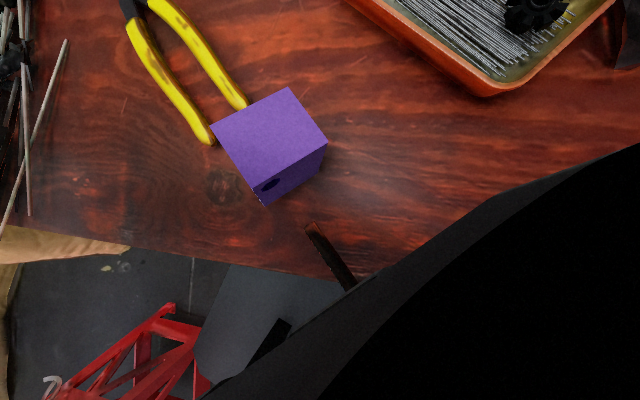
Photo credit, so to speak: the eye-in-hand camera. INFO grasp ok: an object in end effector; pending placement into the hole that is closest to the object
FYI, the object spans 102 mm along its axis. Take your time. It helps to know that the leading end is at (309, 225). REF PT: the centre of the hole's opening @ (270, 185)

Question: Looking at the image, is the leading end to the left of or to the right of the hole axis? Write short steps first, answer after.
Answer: Leading end at (309, 225), hole at (270, 185)
Gap along the axis ≈ 27.7 mm
Pushed straight in, it lands at (280, 183)
Its miss has a component of 8.2 px to the right
Scale that way ≈ 1.91 px/mm
Offset = 8.2 / 1.91 = 4.3 mm
Answer: right

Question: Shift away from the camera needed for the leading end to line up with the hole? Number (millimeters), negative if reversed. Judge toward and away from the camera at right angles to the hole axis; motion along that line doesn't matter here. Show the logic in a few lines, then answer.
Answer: Leading end at (309, 225), hole at (270, 185)
Gap along the axis ≈ 27.7 mm
Pushed straight in, it lands at (280, 183)
Its miss has a component of 3.9 px further from the camera
Scale that way ≈ 0.55 px/mm
Offset = 3.9 / 0.55 = 7.1 mm
Answer: -7.1

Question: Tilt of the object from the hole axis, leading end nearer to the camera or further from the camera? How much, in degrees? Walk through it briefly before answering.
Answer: If it were straight, the object would be seen about 88° from end-on
It's seen about 74° from end-on
Its tail end leans 88 - 74 = 14° nearer to the camera, so its leading end points further from the camera
Answer: further, 14 degrees

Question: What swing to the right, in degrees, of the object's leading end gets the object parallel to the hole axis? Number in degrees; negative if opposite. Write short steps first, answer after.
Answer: Leading end at (309, 225)
30 mm back along its center line: (343, 274)
If it were straight, that would be at (342, 273)
The difference has a component of 0.4 px to the left
At about 2.02 px/mm, that's 0.4 / 2.02 = 0.2 mm
Its tail end leans asin(0.2 / 30) = 0° that way
Answer: 0

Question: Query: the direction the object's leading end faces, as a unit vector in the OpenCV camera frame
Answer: [-0.57, -0.75, 0.34]

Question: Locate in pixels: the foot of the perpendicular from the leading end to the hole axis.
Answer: (301, 229)
